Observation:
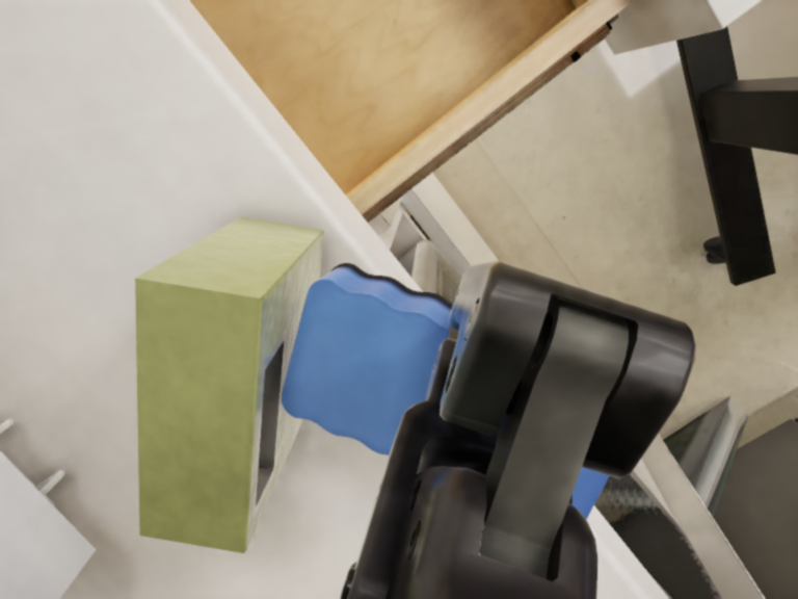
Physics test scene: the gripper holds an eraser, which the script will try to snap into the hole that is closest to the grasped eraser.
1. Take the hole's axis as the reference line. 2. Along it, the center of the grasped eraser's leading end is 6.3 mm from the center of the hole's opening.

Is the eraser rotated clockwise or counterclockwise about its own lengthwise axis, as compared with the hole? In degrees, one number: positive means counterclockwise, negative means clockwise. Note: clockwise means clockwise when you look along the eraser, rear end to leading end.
-1
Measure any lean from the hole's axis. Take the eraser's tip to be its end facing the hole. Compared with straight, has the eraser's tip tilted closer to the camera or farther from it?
Farther from the camera.
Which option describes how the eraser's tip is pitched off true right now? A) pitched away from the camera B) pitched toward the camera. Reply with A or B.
A
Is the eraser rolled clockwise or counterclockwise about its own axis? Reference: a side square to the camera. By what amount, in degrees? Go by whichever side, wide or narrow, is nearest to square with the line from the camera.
27° counterclockwise
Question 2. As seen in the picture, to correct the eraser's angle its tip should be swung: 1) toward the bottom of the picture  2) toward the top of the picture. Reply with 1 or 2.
1
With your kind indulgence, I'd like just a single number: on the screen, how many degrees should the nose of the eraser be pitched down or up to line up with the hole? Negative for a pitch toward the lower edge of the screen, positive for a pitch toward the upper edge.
-12°
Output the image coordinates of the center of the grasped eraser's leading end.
[305, 333]
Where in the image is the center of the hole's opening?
[269, 424]
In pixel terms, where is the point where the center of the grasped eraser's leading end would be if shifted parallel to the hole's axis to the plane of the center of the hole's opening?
[287, 330]
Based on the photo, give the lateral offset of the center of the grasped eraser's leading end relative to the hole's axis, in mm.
31.9
